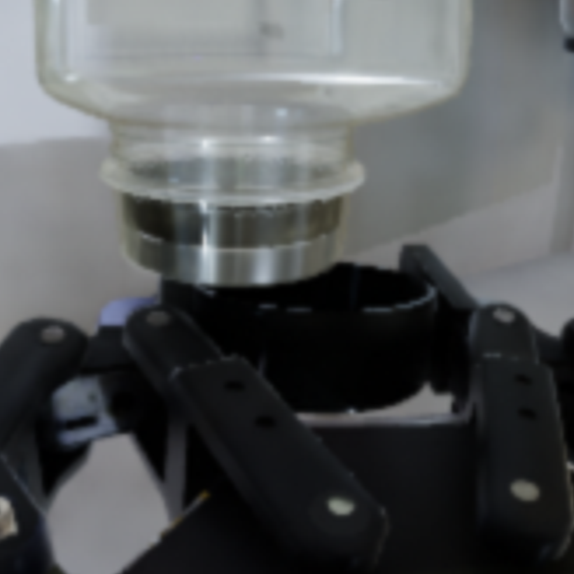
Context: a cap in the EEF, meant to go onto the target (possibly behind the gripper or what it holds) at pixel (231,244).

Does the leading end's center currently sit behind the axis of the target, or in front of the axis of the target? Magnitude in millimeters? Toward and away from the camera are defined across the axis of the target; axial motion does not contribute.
Hard to tell from this view: probably between 4.0 mm in front and 7.0 mm behind. I'd look again from closer, or from another side.
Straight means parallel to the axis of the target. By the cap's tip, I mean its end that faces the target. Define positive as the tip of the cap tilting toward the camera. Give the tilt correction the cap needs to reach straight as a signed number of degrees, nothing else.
10
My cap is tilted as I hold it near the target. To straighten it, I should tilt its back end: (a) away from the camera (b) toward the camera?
a
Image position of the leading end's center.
[313, 281]
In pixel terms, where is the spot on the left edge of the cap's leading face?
[189, 275]
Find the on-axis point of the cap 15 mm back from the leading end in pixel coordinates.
[309, 346]
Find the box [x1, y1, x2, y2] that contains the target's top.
[119, 213, 342, 287]
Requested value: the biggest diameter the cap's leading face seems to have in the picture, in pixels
248
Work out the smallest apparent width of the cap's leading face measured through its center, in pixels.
53
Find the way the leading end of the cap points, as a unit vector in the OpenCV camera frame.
[0.01, -0.99, -0.16]
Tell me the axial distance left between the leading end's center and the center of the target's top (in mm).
7.2
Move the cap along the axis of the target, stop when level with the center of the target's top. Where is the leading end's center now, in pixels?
[315, 249]
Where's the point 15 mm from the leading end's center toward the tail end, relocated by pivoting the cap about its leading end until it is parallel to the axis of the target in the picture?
[308, 342]
